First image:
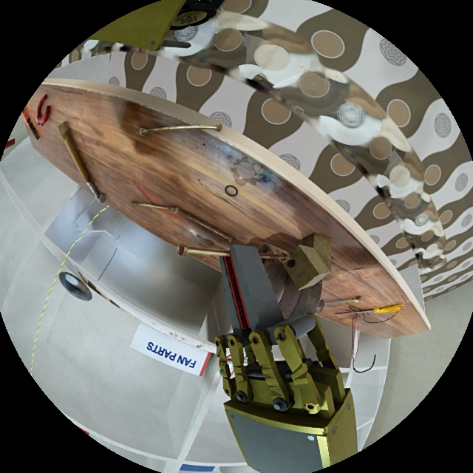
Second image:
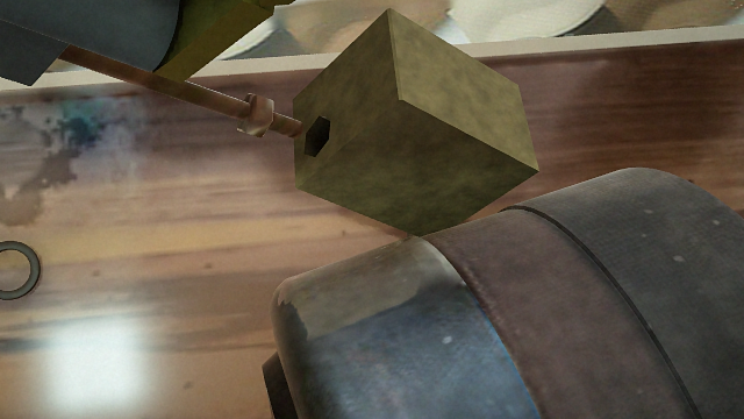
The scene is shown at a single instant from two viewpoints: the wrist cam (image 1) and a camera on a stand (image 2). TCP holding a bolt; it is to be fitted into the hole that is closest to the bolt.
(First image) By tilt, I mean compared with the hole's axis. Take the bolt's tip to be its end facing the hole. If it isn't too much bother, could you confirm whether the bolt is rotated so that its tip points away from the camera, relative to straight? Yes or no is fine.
No
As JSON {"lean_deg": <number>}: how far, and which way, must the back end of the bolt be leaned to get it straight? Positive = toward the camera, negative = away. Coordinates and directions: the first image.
{"lean_deg": 5}
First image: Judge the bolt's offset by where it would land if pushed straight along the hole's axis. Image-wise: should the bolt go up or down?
Down
